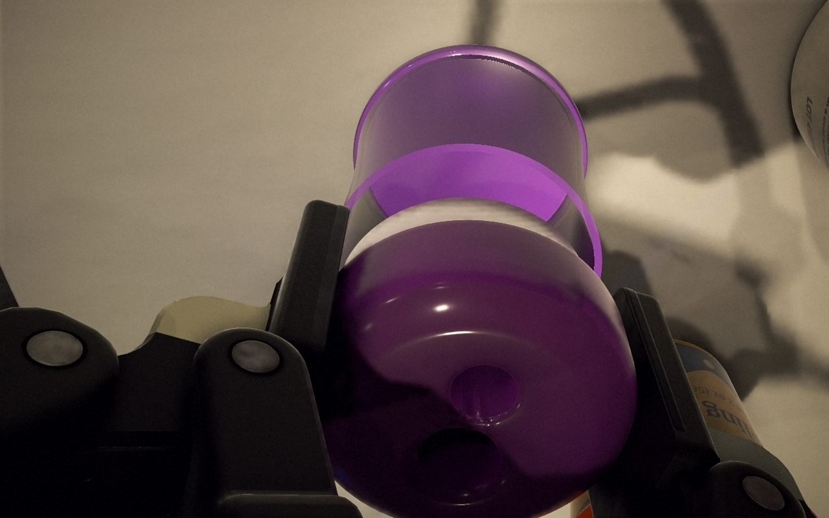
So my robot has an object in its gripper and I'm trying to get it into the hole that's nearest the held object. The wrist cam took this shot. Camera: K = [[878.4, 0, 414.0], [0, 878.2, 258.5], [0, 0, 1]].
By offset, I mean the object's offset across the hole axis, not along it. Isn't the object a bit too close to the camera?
No
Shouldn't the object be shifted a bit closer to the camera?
Yes
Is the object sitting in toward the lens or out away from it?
out
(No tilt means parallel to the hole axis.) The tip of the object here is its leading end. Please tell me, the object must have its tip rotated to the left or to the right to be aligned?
To the right.
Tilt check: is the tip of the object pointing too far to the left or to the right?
left
